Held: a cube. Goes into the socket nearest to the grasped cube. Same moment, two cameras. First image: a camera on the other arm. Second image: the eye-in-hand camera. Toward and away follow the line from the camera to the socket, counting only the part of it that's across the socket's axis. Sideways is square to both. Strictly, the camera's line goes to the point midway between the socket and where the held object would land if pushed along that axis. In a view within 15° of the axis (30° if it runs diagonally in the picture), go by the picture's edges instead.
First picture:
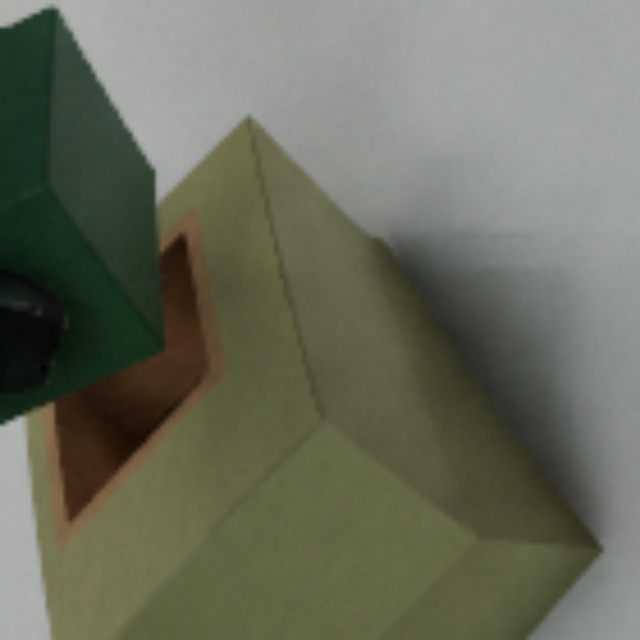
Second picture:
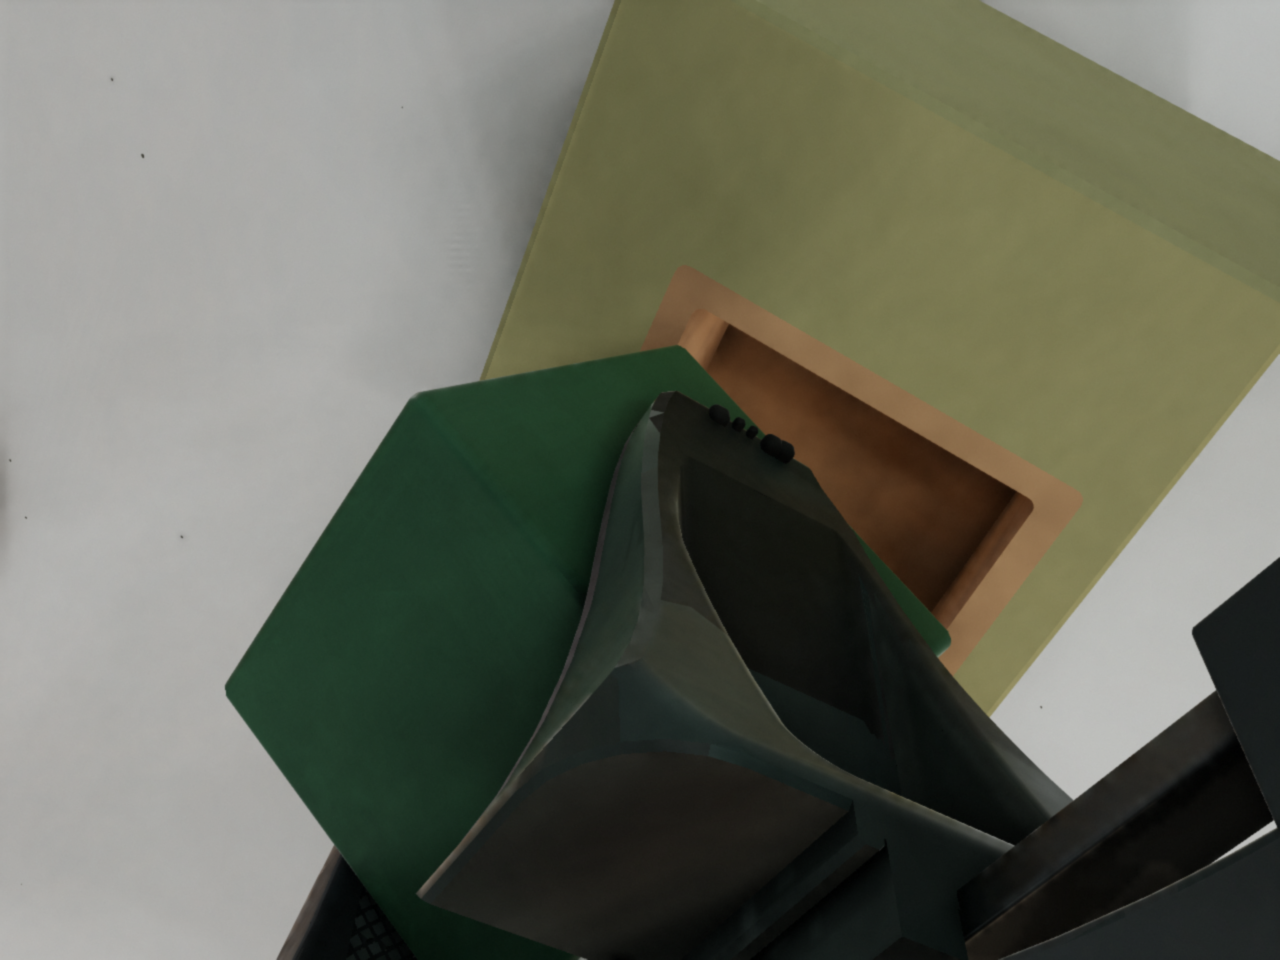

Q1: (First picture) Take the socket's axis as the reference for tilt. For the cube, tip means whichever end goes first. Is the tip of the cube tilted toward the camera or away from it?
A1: away

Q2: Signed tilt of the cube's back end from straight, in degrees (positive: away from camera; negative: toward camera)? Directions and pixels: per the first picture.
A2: -15°

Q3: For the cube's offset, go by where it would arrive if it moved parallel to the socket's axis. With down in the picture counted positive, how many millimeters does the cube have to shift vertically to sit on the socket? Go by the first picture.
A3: 4.1 mm

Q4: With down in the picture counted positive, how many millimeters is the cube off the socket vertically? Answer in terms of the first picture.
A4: -4.1 mm

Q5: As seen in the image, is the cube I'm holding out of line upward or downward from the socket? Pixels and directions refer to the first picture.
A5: upward

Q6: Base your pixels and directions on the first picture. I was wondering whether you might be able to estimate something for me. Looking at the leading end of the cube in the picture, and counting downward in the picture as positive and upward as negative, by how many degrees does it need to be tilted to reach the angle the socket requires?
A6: -9°

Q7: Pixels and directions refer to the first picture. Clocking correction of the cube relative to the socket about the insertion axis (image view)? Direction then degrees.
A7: CCW 9 deg
